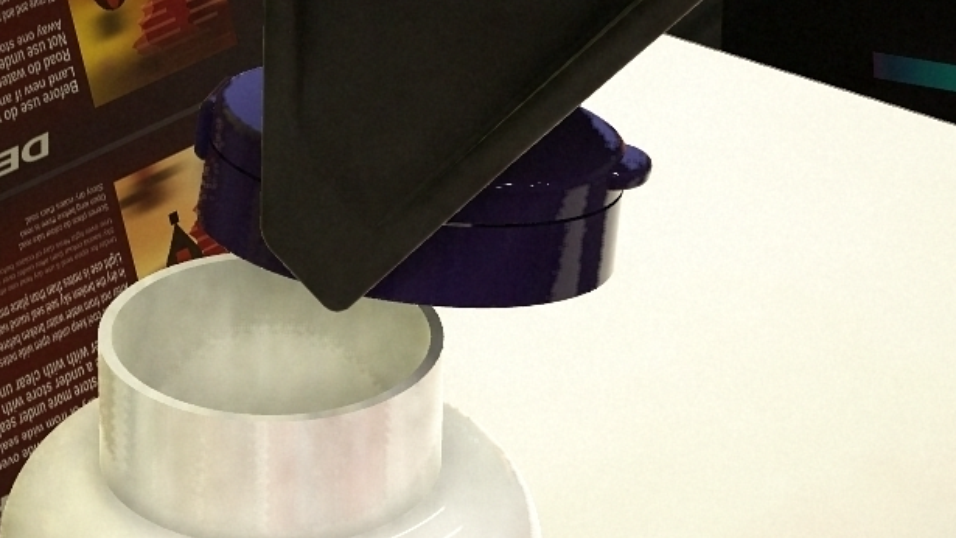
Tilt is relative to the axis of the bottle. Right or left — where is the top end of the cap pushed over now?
It is pushed over to the right.

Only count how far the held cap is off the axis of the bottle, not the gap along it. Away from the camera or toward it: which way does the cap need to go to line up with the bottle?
away

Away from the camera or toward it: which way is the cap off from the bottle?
toward

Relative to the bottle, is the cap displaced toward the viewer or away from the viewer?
Toward the viewer

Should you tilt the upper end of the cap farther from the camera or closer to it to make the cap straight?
closer

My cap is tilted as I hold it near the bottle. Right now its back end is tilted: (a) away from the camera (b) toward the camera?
a

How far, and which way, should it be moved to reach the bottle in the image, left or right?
15.1 mm left

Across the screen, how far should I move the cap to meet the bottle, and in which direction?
15.1 mm to the left

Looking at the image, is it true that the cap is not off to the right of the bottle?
No
